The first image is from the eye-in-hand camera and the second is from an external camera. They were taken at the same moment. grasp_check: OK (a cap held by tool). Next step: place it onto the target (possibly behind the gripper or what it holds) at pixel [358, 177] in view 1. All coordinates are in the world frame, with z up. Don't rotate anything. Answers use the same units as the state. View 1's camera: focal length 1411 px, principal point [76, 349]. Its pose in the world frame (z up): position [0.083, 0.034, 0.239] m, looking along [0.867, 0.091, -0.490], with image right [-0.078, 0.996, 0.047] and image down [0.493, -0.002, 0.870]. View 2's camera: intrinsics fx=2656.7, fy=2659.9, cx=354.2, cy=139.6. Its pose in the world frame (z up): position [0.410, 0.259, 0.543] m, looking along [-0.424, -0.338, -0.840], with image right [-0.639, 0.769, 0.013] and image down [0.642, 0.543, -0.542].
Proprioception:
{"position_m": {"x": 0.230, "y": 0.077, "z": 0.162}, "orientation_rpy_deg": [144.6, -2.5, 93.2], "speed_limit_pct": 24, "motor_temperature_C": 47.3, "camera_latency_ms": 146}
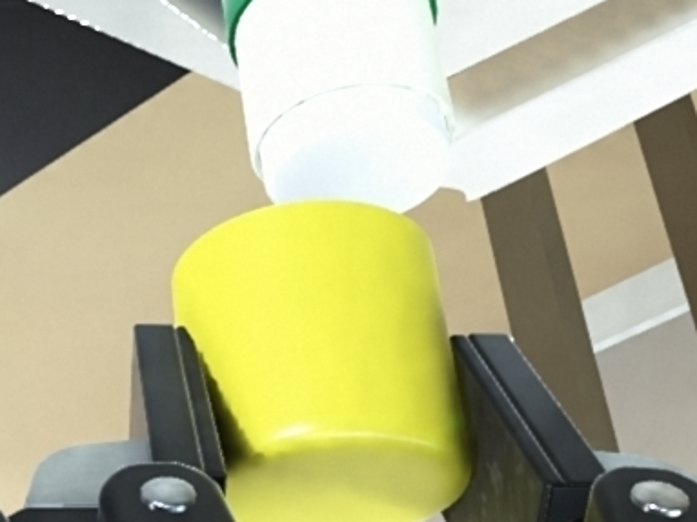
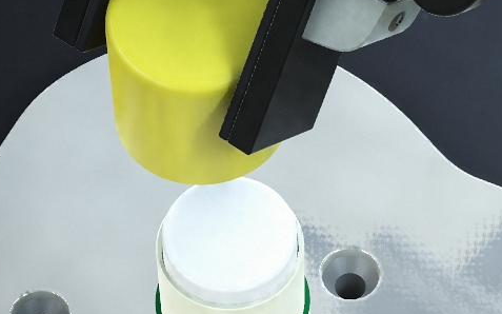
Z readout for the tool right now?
0.162

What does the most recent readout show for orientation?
[144.6, -2.5, 93.2]
